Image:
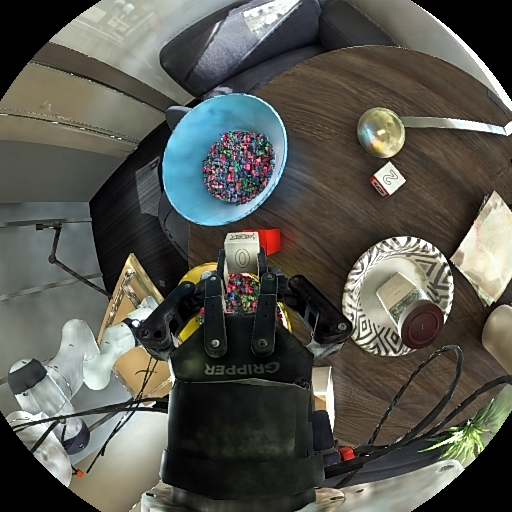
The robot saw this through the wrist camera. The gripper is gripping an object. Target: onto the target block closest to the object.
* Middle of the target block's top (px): (254, 242)
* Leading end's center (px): (243, 246)
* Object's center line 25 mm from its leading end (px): (242, 256)
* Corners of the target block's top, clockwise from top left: (241, 230), (266, 229), (266, 255), (242, 255)
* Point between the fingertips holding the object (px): (243, 256)
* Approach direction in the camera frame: [0.36, -0.13, 0.92]
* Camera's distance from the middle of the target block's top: 22.7 cm
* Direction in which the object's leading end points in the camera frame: [-0.03, -0.39, 0.92]
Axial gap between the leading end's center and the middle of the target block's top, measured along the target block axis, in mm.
Hard to tell from this far: probably 12 to 36 mm. A closer look would settle it.
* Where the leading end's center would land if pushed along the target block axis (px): (252, 244)
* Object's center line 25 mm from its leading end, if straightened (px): (231, 249)
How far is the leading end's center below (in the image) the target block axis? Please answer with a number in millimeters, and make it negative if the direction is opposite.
1
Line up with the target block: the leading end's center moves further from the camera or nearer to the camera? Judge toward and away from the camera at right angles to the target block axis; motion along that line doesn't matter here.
Nearer
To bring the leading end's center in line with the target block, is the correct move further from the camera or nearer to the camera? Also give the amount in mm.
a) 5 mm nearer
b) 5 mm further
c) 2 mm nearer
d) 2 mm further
c
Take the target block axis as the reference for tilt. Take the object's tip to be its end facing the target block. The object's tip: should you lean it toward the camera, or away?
toward
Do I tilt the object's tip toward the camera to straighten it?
Yes.
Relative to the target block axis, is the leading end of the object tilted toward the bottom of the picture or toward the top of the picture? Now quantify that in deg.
Up, 20°
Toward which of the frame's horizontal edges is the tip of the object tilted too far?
Toward the top edge
